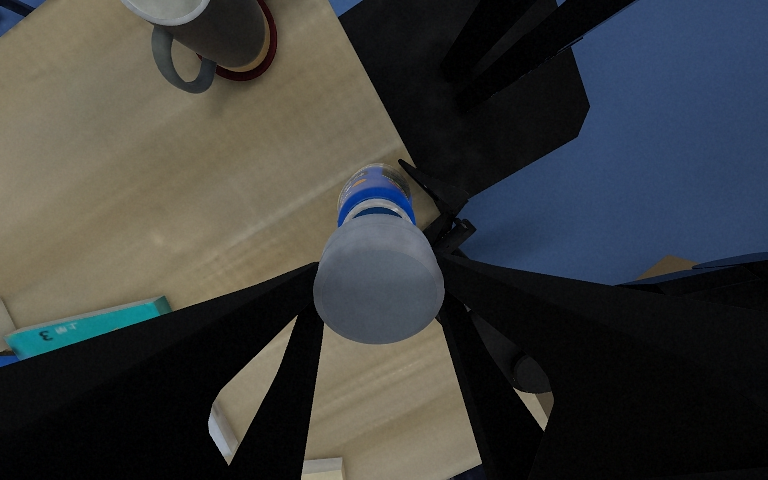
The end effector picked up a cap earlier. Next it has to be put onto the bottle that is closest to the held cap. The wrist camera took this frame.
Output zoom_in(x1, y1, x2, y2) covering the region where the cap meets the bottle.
zoom_in(270, 180, 450, 360)
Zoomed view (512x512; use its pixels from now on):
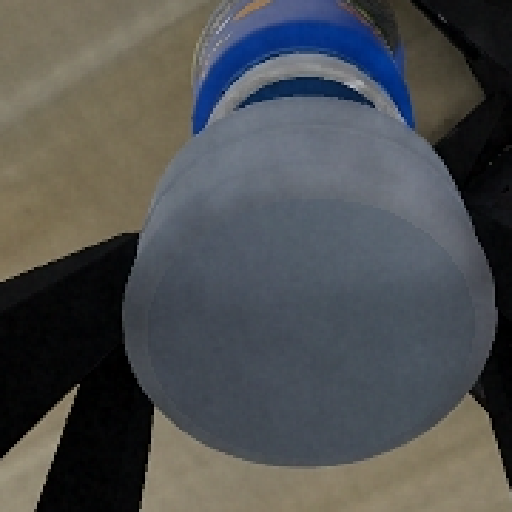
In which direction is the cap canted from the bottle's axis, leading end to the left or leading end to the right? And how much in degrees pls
0°
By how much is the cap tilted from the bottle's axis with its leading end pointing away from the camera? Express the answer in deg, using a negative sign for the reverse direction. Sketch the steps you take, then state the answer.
Leading end at x=306, y=240
20 mm back along its center line: x=312, y=340
If it were straight, that would be at x=310, y=306
The difference has a component of 36.2 px further from the camera
At about 8.63 px/mm, that's 36.2 / 8.63 = 4.2 mm
Its tail end leans asin(4.2 / 20) = 12° that way, so its leading end points nearer to the camera
So: -12
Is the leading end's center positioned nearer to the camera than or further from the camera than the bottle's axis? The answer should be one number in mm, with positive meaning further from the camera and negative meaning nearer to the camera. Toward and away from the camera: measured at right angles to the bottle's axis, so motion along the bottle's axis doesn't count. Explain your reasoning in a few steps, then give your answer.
Leading end at x=306, y=240, bottle at x=306, y=170
Gap along the axis ≈ 24.1 mm
Pushed straight on, it lands at x=303, y=189
Its miss has a component of 19.0 px further from the camera
Scale that way ≈ 5.93 px/mm
Offset = 19.0 / 5.93 = 3.2 mm
So: 3.2
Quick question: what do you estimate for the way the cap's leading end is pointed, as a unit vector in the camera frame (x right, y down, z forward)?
[-0.05, -0.45, 0.89]
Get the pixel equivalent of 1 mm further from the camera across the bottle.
6.0
